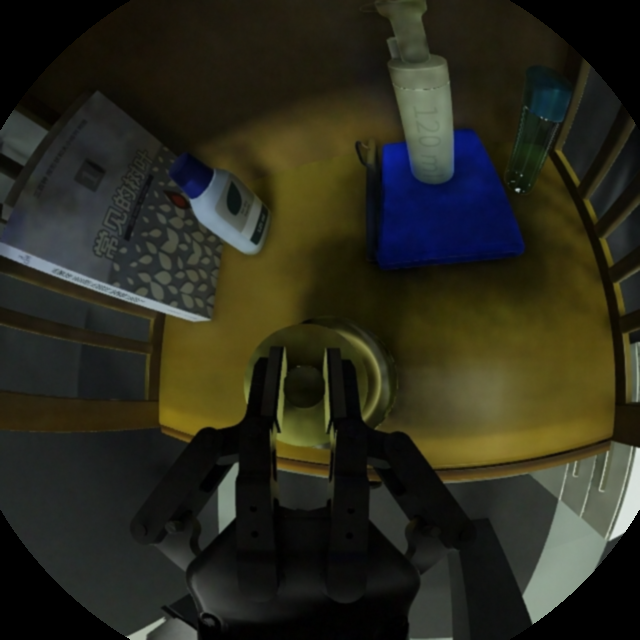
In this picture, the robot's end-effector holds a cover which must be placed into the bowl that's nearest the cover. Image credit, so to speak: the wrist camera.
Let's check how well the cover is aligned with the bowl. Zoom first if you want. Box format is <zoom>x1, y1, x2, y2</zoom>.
<zoom>240, 250, 480, 490</zoom>
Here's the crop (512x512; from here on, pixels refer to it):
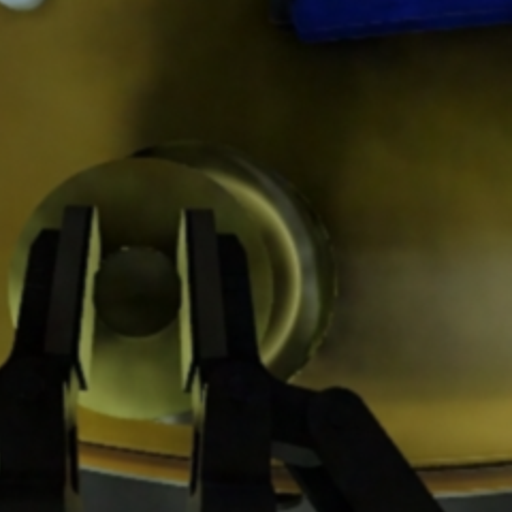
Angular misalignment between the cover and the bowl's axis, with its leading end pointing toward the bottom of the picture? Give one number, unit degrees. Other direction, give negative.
-1
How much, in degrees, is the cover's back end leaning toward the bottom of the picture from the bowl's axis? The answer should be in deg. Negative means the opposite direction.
+1
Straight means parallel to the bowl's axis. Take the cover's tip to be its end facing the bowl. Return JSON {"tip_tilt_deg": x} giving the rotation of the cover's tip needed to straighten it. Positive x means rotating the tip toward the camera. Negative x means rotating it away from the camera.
{"tip_tilt_deg": 22}
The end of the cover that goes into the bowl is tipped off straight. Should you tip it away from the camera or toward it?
toward
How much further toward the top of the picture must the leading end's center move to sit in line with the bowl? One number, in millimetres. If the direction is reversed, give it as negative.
+1
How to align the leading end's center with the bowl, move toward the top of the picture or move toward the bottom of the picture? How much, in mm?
Up, 1 mm
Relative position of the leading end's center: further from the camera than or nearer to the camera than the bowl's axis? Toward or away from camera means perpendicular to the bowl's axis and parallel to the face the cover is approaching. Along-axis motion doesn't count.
Further
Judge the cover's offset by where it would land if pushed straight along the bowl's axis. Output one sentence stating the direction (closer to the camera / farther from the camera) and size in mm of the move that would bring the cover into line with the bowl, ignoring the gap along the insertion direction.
Move it 4 mm closer to the camera.
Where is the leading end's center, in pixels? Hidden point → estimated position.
(139, 289)
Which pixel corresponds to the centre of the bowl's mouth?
(174, 283)
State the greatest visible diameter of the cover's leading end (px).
264 px
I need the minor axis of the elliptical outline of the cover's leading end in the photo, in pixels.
259 px
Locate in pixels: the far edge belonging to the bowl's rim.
(57, 288)
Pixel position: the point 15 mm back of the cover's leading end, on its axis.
(138, 290)
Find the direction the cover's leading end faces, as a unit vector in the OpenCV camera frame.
[-0.03, 0.23, 0.97]
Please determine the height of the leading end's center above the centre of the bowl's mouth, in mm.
18 mm
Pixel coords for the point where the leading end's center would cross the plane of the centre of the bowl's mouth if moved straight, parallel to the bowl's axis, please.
(163, 287)
